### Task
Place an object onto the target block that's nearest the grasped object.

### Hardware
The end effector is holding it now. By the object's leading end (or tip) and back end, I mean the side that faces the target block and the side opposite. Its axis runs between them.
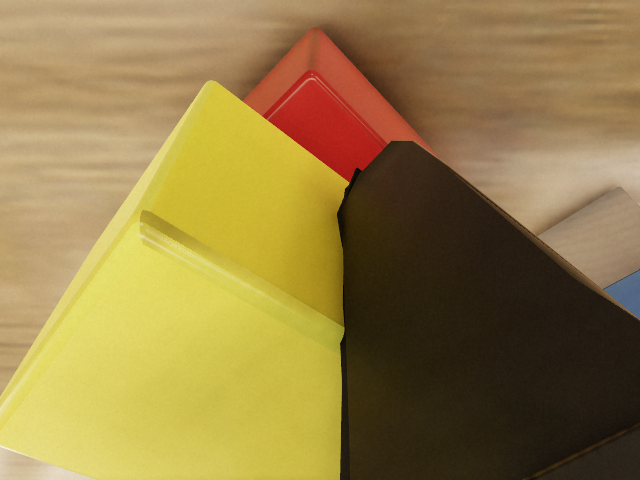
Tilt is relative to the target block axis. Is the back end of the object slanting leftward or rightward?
It slants rightward.
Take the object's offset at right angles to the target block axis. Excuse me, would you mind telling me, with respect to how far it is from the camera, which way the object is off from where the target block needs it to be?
Too near the camera
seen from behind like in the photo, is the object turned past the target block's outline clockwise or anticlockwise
anticlockwise
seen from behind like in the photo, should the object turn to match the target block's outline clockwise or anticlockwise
clockwise
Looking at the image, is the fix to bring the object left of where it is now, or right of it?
The fix is to bring it right.
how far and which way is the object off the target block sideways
5.9 mm left
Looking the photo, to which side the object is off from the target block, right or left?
Left
